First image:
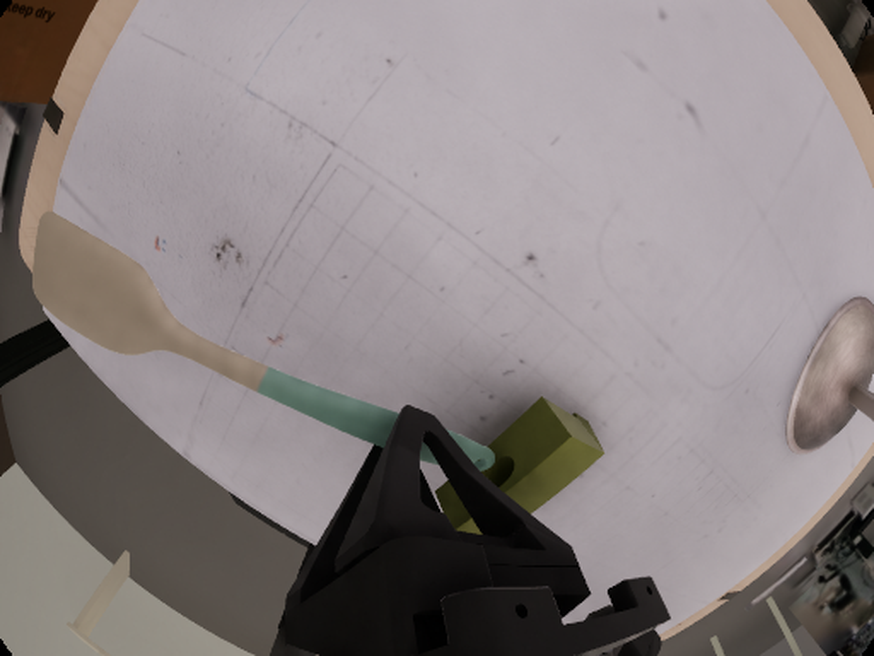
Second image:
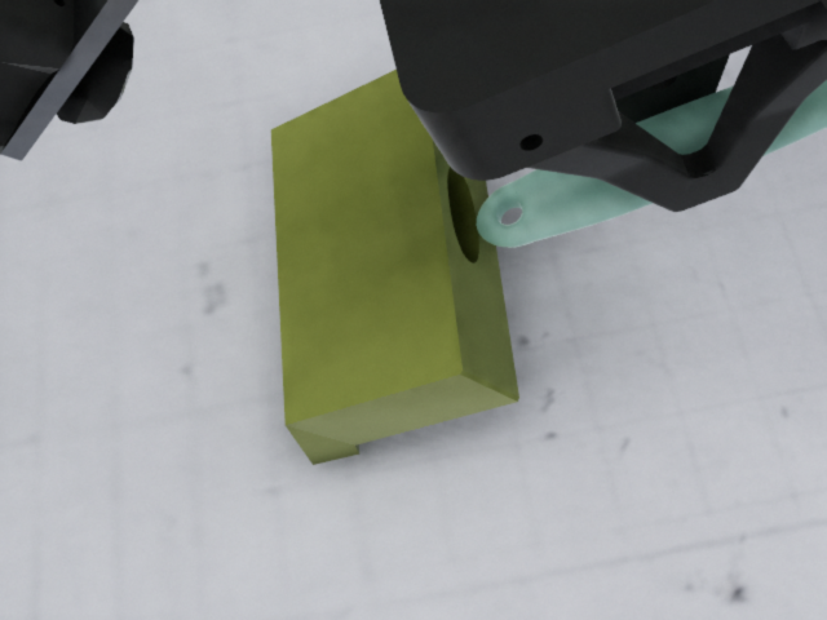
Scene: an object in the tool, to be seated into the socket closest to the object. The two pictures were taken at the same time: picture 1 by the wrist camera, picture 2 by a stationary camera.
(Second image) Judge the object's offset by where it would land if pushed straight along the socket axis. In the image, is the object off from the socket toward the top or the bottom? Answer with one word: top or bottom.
bottom
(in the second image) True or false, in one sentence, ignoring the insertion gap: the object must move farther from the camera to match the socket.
False, it must not move farther from the camera.
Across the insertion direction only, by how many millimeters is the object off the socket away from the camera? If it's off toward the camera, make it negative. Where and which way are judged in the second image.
+4 mm
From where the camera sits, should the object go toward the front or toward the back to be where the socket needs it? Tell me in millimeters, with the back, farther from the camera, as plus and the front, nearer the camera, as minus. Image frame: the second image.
-4 mm
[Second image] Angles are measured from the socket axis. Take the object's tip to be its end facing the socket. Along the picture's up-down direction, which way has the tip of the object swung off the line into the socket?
Downward
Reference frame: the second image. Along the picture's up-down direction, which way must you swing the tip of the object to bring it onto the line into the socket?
Upward
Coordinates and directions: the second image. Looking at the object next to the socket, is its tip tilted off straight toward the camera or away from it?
Its tip is tilted off toward the camera.
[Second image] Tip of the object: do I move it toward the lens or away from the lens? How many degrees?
Away from the lens, 12°
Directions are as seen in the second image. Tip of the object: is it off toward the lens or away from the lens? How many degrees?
Toward the lens, 12°
